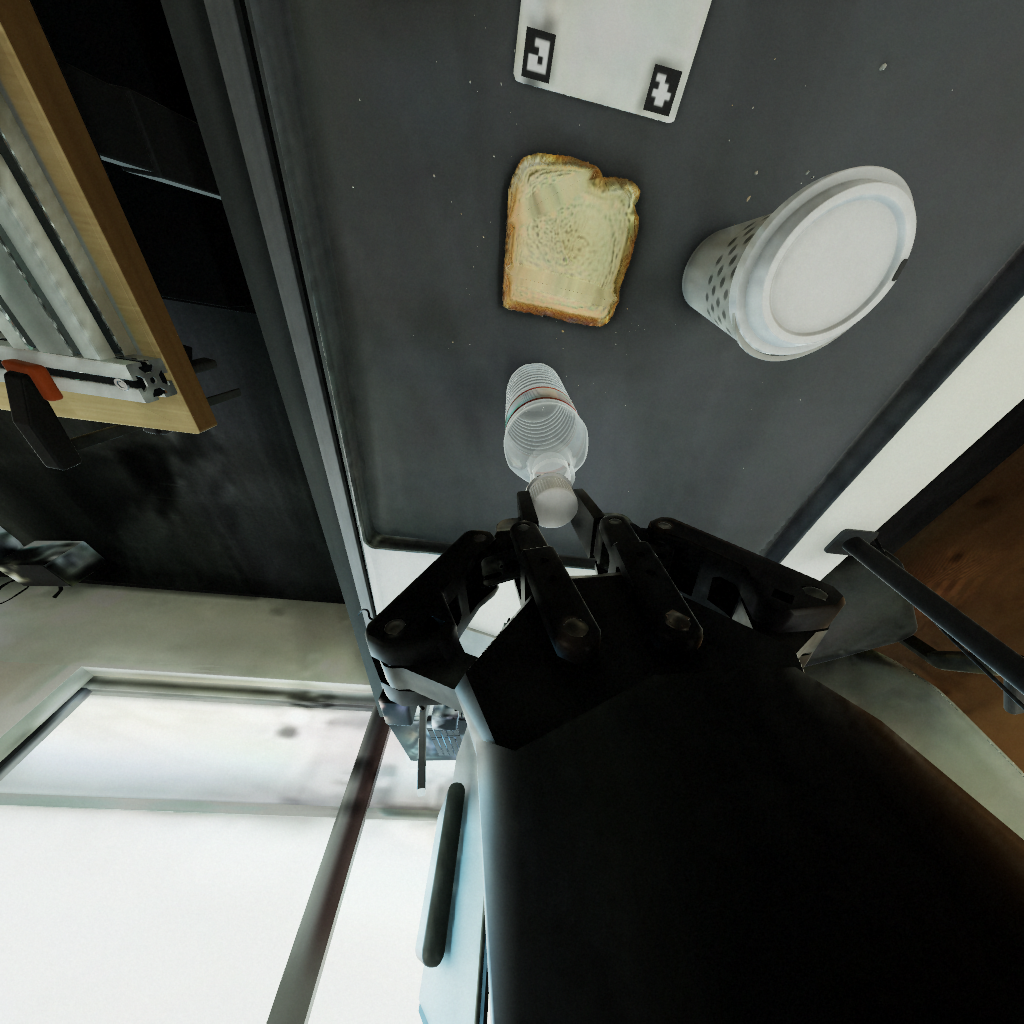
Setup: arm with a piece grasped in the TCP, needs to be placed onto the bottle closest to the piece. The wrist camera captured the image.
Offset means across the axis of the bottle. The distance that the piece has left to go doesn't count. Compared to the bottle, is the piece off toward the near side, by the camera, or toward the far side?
Toward the far side, 2.1 mm.
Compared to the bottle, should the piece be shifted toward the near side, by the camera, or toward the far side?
Toward the near side, 2.1 mm.
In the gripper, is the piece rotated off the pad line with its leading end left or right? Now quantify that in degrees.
left, 1°
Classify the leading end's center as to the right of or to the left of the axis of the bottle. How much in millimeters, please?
left, 3.2 mm
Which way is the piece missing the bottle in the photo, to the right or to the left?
It's missing it to the left.
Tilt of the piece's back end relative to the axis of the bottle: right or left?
right
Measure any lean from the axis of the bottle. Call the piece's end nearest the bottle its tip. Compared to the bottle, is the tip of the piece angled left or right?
Left.
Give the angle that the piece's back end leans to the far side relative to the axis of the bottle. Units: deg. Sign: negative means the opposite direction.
-1
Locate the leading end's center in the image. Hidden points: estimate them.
(548, 493)
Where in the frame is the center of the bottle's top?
(551, 479)
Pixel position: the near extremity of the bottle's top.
(549, 462)
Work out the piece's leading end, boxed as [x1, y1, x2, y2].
[524, 471, 572, 513]
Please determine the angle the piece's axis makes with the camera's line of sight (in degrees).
33°
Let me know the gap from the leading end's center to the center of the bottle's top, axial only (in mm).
11.5 mm
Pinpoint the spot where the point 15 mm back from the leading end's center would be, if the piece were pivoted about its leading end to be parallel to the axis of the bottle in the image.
(551, 509)
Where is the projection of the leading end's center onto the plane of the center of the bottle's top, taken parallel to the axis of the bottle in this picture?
(547, 483)
